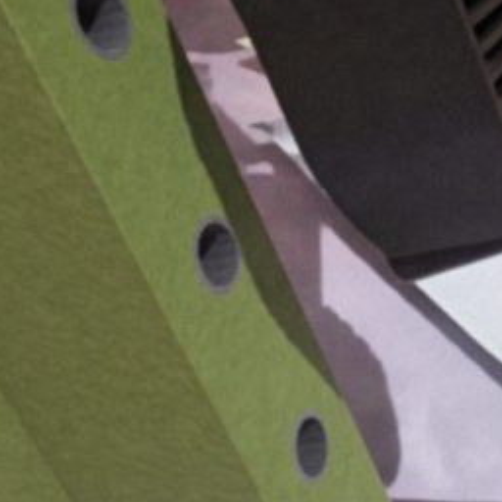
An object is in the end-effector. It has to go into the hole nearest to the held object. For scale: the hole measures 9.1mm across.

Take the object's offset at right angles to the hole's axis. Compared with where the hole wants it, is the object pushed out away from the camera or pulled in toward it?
Pushed out

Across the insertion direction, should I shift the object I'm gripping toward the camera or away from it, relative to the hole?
I should shift it toward the camera.

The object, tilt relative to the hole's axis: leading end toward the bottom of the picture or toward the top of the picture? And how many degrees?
Down, 9°

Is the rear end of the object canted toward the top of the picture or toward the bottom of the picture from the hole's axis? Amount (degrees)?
Up, 9°

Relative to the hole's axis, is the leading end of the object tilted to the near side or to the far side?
Far side

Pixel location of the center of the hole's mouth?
[218, 254]

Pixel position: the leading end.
[398, 257]

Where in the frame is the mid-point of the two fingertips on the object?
[490, 230]

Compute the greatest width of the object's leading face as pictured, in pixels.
57 px

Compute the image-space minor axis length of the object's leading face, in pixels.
31 px

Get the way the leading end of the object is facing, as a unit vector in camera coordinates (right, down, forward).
[-0.83, 0.29, 0.48]

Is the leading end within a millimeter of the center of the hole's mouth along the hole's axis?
No

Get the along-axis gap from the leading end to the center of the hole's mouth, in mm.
24 mm

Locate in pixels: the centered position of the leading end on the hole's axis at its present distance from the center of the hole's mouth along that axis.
[370, 230]

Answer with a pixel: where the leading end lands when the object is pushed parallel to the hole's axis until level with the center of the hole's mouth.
[252, 278]
